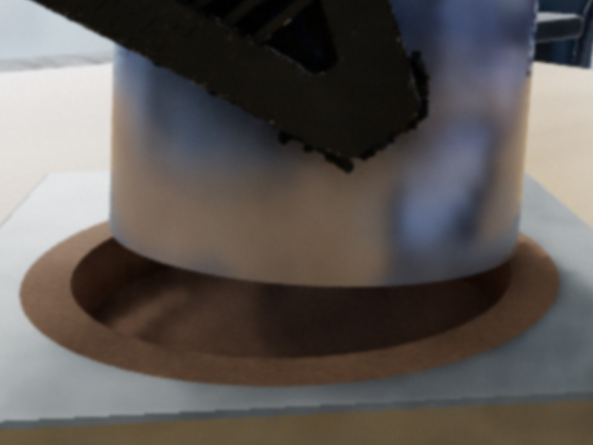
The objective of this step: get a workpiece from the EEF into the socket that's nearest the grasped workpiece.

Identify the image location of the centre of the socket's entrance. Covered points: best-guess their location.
[294, 260]
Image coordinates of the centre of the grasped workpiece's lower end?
[315, 225]
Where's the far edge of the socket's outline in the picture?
[295, 200]
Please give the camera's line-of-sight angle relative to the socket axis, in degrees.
70
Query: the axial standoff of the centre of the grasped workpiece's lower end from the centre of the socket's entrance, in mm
4.1
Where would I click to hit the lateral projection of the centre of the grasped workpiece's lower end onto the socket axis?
[293, 240]
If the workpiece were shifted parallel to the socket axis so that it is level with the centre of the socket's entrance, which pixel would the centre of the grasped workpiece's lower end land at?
[315, 243]
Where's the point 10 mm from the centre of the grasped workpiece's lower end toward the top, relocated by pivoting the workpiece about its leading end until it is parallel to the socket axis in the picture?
[315, 178]
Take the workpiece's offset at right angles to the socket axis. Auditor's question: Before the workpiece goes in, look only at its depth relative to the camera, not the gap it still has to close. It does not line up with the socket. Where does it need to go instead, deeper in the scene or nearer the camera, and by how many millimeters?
Nearer the camera, 9.8 mm
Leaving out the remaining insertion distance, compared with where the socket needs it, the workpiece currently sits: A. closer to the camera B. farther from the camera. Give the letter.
B
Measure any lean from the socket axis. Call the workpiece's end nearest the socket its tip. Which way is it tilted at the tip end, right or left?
left
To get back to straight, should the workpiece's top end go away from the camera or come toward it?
Toward
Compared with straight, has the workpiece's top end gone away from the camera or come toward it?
Away
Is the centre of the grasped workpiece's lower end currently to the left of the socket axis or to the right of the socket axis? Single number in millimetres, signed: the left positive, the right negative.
-4.5
